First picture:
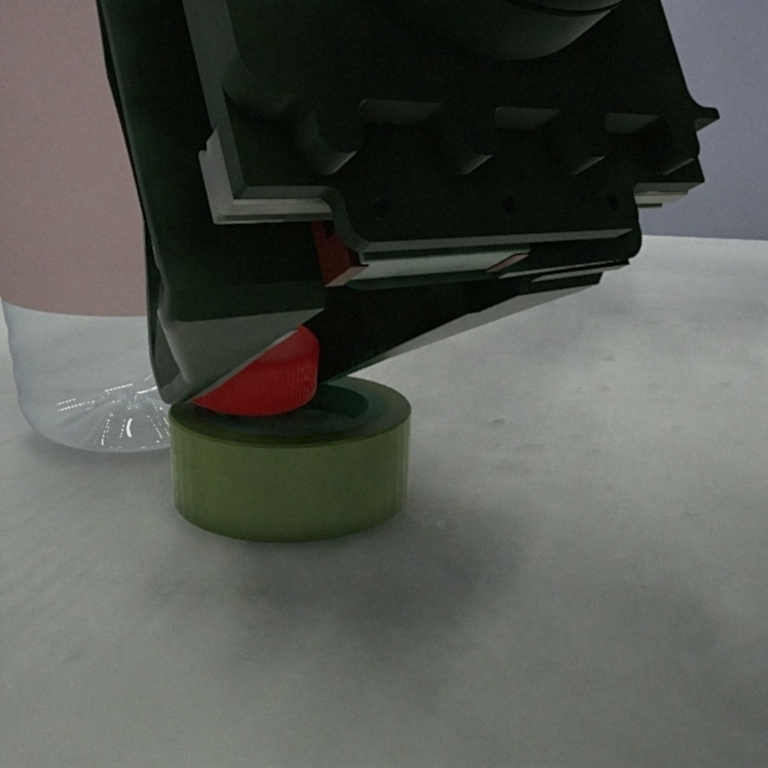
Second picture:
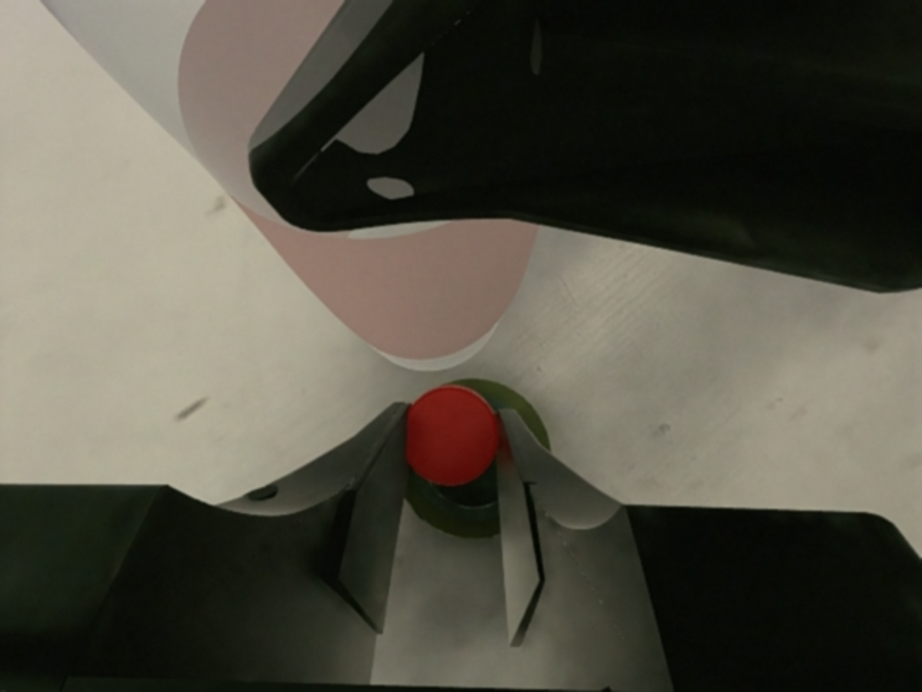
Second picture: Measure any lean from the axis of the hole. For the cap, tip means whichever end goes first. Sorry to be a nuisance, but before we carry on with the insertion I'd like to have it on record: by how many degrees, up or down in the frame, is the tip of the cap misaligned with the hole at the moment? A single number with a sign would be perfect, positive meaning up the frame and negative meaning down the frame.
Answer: +12°
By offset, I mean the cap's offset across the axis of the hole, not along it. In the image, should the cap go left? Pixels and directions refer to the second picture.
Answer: No
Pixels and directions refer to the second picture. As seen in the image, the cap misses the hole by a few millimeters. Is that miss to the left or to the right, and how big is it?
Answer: To the left, 7.2 mm
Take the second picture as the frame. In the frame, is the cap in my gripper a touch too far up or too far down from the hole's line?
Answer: up
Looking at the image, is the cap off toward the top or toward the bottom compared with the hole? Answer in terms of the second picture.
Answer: It's off toward the top of the image.
